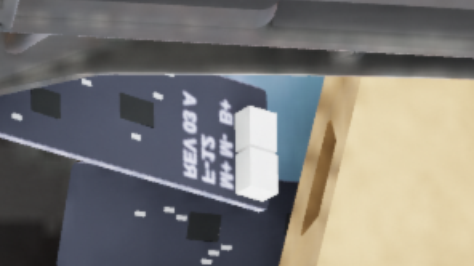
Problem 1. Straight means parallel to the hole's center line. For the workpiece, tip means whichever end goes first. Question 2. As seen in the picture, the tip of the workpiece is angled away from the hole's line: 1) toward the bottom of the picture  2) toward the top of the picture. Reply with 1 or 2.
2
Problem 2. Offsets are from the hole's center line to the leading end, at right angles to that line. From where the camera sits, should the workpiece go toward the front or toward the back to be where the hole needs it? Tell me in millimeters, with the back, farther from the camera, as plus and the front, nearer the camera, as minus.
-2.3 mm
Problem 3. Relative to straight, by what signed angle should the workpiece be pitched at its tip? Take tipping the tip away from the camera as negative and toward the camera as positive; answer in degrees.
+17°
